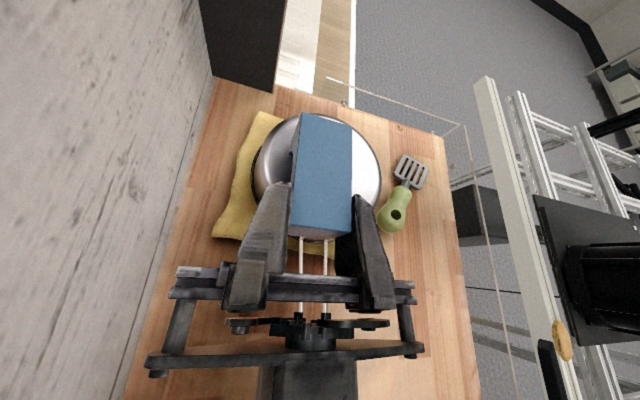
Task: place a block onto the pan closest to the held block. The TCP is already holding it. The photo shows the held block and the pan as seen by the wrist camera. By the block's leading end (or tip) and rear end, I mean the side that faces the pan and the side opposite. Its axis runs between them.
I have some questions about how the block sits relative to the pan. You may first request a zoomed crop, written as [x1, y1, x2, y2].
[170, 60, 480, 370]
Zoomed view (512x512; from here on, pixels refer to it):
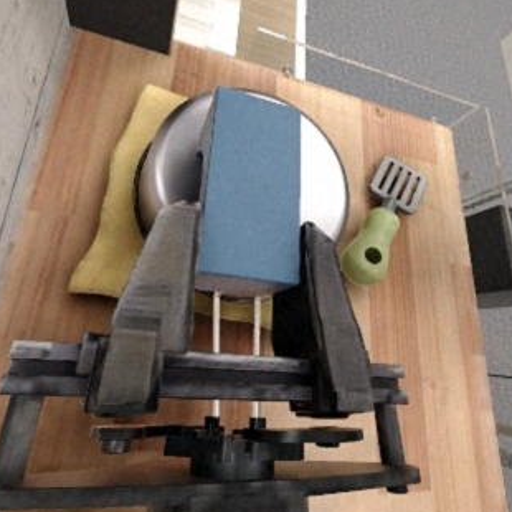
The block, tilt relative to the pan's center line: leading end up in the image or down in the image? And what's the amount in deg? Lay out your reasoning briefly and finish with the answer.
Leading end at [229, 212]
20 mm back along its center line: [246, 191]
If it were straight, that would be at [245, 192]
The difference has a component of 0.8 px up in the image
At about 2.82 px/mm, that's 0.8 / 2.82 = 0.3 mm
Its rear end leans asin(0.3 / 20) = 1° that way, so its leading end points down in the image
So: 1° down
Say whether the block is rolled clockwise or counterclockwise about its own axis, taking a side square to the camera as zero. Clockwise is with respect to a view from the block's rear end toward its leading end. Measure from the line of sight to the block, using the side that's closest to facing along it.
Counterclockwise
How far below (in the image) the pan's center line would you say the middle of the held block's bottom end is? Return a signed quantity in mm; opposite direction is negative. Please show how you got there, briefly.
Leading end at [229, 212], pan at [261, 175]
Gap along the axis ≈ 1.4 mm
Pushed straight on, it lands at [228, 213]
Its miss has a component of 42.9 px down in the image
Scale that way ≈ 2.31 px/mm
Offset = 42.9 / 2.31 = 18.6 mm
So: 18.6
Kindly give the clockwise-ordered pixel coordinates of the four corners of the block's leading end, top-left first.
[199, 134], [268, 152], [261, 297], [179, 288]
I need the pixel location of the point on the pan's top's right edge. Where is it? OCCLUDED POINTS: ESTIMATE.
[349, 189]
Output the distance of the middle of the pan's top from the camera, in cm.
14.1 cm
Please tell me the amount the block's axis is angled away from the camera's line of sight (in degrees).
26
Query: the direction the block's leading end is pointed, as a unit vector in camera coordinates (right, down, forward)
[-0.33, 0.29, 0.90]
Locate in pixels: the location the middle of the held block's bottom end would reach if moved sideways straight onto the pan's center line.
[262, 173]
